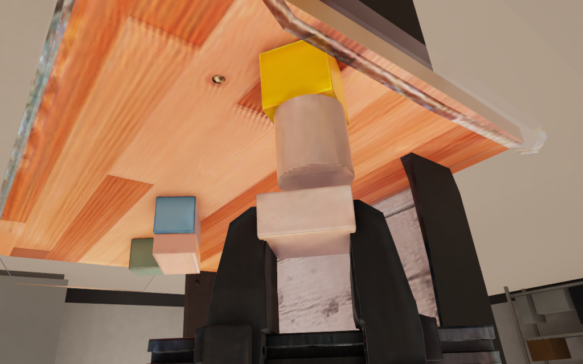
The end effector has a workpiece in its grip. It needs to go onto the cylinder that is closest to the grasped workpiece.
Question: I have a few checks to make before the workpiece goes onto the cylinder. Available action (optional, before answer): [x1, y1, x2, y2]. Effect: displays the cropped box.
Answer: [210, 110, 380, 280]
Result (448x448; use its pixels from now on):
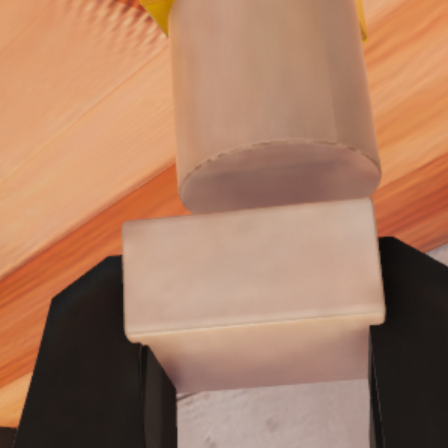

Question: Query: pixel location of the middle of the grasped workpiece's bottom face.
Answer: (256, 250)

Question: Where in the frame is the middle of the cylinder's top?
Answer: (280, 190)

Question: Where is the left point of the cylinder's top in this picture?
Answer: (177, 200)

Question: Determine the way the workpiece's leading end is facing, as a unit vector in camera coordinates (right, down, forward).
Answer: [-0.05, -0.91, 0.42]

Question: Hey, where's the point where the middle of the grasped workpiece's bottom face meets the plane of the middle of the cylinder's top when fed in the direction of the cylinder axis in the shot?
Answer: (249, 164)

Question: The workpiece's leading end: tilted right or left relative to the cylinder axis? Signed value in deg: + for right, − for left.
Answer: 1

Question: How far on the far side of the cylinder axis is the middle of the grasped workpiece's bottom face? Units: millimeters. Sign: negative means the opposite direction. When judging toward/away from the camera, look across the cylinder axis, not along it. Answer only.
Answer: -9.0

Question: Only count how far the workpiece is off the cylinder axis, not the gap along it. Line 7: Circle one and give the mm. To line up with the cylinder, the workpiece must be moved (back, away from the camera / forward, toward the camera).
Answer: Back, away from the camera, 9.0 mm

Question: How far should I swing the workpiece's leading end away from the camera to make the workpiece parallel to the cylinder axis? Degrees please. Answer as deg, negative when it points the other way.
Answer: 0

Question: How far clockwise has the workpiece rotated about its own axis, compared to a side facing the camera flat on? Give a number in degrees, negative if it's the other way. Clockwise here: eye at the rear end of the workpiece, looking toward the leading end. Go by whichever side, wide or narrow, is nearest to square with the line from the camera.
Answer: -4

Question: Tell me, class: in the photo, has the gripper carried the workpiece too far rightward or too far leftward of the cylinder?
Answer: It has carried it too far leftward.
